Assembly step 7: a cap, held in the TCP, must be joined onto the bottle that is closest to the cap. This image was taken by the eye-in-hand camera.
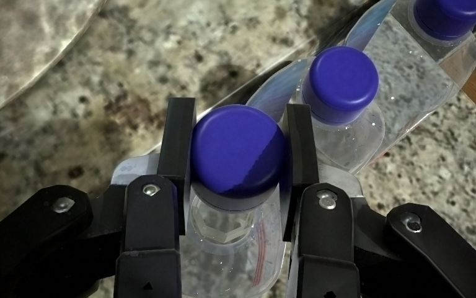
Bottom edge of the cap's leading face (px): [233, 214]
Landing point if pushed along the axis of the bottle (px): [227, 189]

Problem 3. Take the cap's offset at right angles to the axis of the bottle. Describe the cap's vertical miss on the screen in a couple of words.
Too far up

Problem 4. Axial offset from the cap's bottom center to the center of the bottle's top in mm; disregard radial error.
Can't tell exactly from nearly end-on: about 17 to 37 mm. A side view would help.

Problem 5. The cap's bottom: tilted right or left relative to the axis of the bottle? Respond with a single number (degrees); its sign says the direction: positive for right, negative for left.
1
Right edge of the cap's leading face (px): [278, 170]
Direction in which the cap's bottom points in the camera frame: [-0.08, 0.37, 0.93]
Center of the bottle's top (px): [225, 204]

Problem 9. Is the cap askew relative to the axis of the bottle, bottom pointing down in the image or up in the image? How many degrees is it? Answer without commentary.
Down, 4°
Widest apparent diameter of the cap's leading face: 91 px
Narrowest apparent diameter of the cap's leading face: 85 px
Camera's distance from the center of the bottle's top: 19.1 cm
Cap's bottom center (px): [233, 169]
